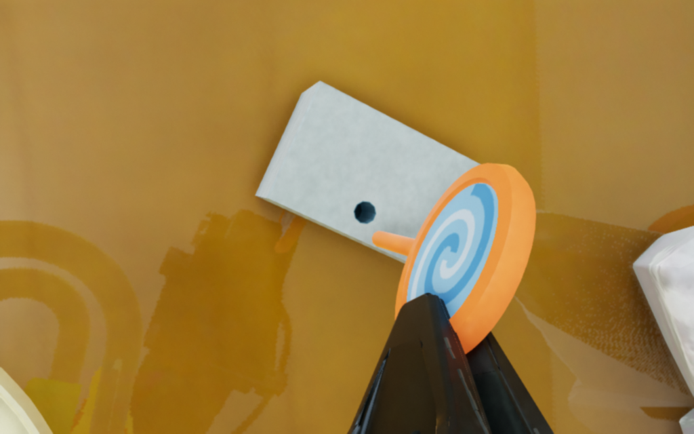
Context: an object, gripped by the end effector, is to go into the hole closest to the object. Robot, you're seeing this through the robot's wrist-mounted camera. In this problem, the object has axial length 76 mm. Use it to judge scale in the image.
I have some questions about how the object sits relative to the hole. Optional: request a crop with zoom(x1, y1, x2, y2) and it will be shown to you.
zoom(340, 160, 440, 260)
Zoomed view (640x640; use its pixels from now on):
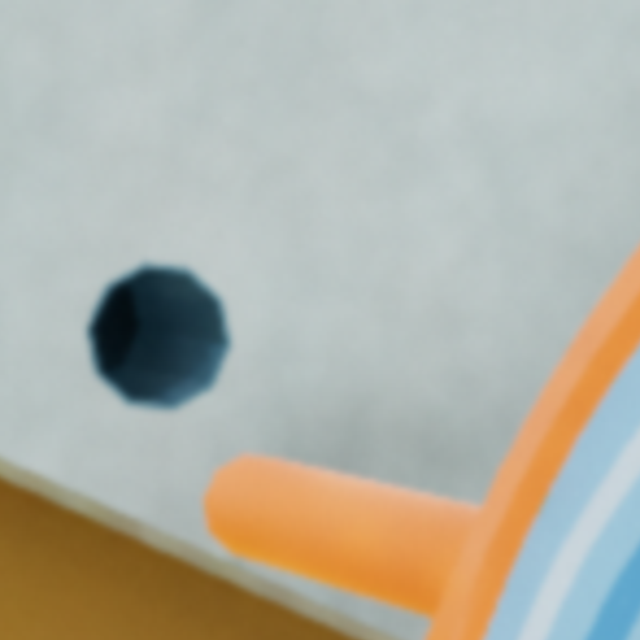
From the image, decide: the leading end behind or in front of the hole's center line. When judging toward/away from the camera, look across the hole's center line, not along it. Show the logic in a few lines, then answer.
Leading end at (245, 503), hole at (159, 336)
Gap along the axis ≈ 9.8 mm
Pushed straight in, it lands at (181, 484)
Its miss has a component of 57.7 px away from the viewer
Scale that way ≈ 20.64 px/mm
Offset = 57.7 / 20.64 = 2.8 mm
So: Behind
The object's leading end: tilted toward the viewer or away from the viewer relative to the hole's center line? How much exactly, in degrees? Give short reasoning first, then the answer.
If it were straight, the object would be seen about 18° from end-on
It's seen about 18° from end-on
Its back end leans 18 - 18 = 0°
So: 0°
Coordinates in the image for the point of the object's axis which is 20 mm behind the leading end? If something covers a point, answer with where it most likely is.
(395, 545)
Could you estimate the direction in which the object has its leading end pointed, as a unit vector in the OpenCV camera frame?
[-0.25, -0.05, 0.97]
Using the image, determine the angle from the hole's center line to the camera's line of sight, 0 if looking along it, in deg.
17
